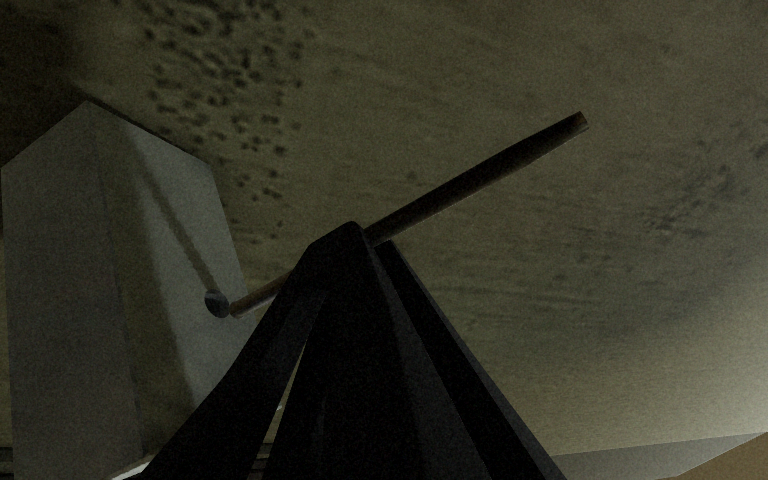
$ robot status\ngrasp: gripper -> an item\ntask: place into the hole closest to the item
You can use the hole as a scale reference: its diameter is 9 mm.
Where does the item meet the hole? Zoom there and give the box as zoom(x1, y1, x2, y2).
zoom(160, 230, 320, 390)
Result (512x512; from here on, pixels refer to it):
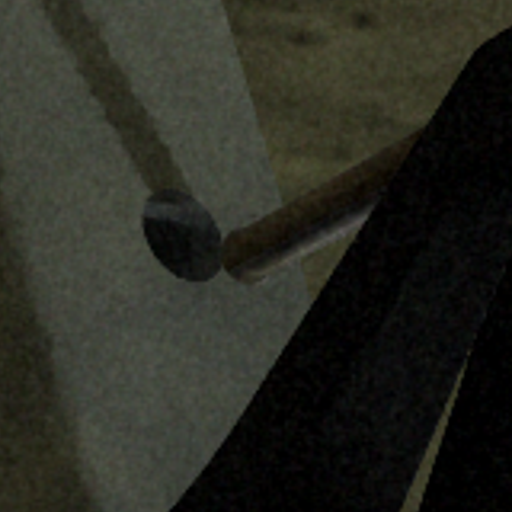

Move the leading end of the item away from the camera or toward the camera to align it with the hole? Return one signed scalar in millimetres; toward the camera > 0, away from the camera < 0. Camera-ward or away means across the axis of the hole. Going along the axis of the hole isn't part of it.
0.6

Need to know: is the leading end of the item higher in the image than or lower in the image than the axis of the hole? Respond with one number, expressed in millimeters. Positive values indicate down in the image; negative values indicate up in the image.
4.4

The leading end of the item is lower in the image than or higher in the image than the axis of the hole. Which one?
lower

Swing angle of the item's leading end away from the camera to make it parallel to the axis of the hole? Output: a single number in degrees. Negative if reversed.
-14

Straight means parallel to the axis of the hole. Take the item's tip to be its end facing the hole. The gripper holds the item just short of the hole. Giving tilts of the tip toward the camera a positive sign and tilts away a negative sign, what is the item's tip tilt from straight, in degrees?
-14°
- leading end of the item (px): (241, 260)
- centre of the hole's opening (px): (184, 235)
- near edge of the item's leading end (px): (218, 274)
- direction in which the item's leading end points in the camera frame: [-0.80, 0.43, 0.43]
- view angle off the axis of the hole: 53°
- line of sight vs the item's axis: 40°
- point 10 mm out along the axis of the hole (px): (273, 183)
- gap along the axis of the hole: 3.1 mm
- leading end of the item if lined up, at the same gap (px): (211, 219)
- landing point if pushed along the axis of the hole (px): (214, 275)
